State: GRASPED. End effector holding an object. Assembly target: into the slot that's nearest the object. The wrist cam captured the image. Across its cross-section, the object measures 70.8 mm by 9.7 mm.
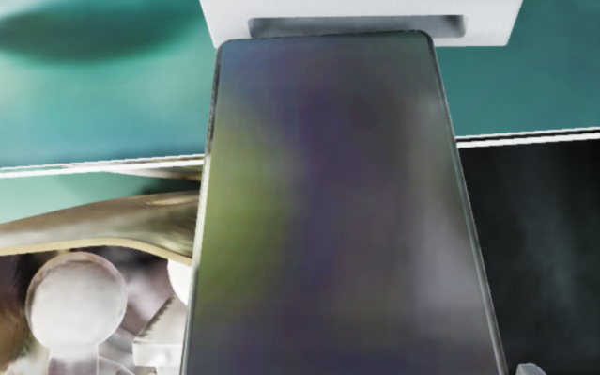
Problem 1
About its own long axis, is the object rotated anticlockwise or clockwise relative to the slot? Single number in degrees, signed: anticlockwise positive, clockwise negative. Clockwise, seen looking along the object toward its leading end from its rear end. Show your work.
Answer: Across its leading end, its midline runs from (224, 48) to (423, 37)
Matched to the slot, that would run from (225, 49) to (423, 36)
So it's rolled about 1° clockwise
Final answer: -1
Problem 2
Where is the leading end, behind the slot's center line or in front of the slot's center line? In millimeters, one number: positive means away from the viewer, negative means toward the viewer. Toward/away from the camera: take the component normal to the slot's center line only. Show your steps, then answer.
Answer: Leading end at (323, 43), slot at (356, 27)
Gap along the axis ≈ 3.4 mm
Pushed straight in, it lands at (323, 35)
Its miss has a component of 7.8 px away from the viewer
Scale that way ≈ 2.07 px/mm
Offset = 7.8 / 2.07 = 3.8 mm
Final answer: +3.8
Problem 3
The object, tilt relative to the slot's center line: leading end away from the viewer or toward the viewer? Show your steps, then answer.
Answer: Leading end at (323, 43)
50 mm back along its center line: (329, 158)
If it were straight, that would be at (317, 174)
The difference has a component of 13.9 px toward the viewer
At about 1.66 px/mm, that's 13.9 / 1.66 = 8.4 mm
Its rear end leans asin(8.4 / 50) = 10° that way, so its leading end points away from the viewer
Final answer: away
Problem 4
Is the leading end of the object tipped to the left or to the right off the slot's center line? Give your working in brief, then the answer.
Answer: Leading end at (323, 43)
50 mm back along its center line: (329, 158)
If it were straight, that would be at (317, 174)
The difference has a component of 12.1 px to the right
At about 3.45 px/mm, that's 12.1 / 3.45 = 3.5 mm
Its rear end leans asin(3.5 / 50) = 4° that way, so its leading end points to the left
Final answer: left
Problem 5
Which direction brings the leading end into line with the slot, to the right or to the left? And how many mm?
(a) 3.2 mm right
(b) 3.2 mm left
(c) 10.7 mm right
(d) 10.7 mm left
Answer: c
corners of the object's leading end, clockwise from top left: (222, 37), (425, 26), (421, 48), (227, 58)
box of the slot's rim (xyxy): [246, 14, 470, 40]
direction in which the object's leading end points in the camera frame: [-0.01, -0.80, 0.59]
